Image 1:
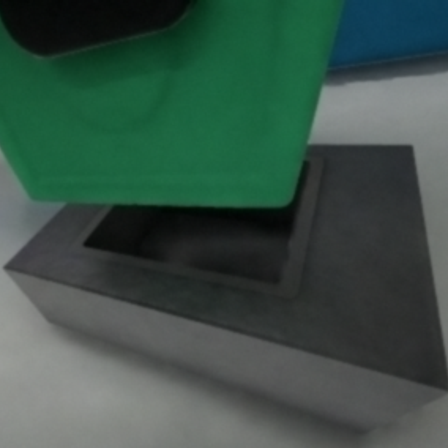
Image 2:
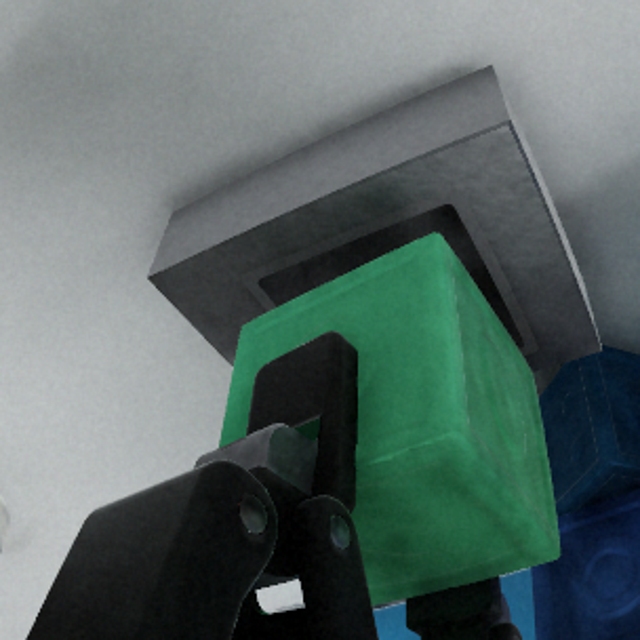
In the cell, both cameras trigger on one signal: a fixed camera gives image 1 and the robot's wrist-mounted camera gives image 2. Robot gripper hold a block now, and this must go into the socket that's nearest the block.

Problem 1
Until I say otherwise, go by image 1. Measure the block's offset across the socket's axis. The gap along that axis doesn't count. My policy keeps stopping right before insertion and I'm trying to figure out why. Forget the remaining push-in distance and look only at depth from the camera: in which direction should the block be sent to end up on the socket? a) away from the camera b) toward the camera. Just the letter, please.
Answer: a
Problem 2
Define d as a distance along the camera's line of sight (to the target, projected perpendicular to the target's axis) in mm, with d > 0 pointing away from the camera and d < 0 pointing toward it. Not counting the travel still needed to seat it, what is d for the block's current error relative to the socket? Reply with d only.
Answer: -6.8
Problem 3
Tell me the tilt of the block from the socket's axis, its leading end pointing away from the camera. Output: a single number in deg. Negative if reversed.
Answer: -1
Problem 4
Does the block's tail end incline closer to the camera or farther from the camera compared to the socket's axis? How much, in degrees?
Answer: 1° farther
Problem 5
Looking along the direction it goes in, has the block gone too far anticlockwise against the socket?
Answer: Yes
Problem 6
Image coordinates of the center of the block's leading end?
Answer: (175,144)
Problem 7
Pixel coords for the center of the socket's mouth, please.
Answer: (200,201)
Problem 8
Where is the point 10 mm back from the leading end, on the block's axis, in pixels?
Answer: (169,95)
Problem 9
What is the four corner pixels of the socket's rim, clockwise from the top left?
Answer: (154,156), (312,160), (283,285), (80,245)
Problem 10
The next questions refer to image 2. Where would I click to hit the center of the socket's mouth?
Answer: (396,315)
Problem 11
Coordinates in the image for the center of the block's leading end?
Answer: (392,347)
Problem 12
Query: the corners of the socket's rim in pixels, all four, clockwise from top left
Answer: (254,281), (452,201), (526,347), (354,400)
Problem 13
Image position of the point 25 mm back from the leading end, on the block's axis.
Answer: (394,429)
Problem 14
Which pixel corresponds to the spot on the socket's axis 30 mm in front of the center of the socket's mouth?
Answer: (396,400)
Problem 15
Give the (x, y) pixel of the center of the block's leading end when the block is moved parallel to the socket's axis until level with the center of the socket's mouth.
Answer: (392,291)
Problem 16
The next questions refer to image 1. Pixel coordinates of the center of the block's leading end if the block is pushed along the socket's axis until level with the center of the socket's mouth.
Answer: (181,216)
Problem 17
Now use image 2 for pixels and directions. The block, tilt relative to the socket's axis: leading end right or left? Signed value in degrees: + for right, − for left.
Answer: -1
